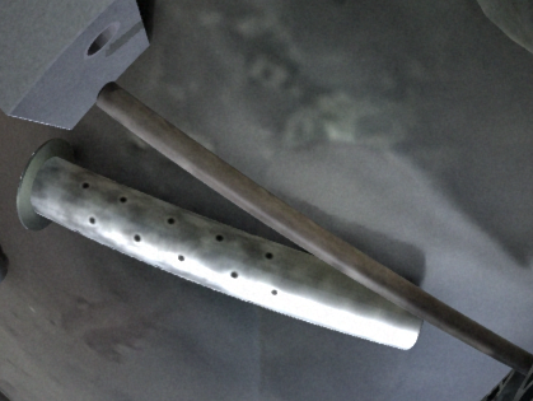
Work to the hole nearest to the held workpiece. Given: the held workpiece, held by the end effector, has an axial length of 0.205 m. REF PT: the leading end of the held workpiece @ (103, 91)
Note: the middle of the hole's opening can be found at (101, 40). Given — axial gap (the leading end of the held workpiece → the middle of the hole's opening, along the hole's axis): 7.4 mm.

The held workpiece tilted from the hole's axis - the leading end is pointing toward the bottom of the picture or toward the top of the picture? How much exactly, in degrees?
down, 9.4°
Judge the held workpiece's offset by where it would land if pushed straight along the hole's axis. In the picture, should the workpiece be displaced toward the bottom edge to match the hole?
No
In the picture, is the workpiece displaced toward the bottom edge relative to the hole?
Yes
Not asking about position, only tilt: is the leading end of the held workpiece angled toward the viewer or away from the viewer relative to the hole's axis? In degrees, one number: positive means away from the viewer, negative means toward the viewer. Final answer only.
+5.4
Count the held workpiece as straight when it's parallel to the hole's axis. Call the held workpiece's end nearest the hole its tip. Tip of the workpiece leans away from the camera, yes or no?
Yes
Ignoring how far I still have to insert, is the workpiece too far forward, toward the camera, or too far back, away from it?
It's too far back.
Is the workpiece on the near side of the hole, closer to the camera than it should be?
No
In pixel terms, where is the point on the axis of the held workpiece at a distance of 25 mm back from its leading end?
(182, 147)
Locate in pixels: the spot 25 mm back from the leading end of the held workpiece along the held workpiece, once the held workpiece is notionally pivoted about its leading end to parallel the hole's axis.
(172, 161)
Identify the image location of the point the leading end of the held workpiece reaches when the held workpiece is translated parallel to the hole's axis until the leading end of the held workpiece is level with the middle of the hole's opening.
(84, 71)
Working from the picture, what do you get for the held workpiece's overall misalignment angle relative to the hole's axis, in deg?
10.9°
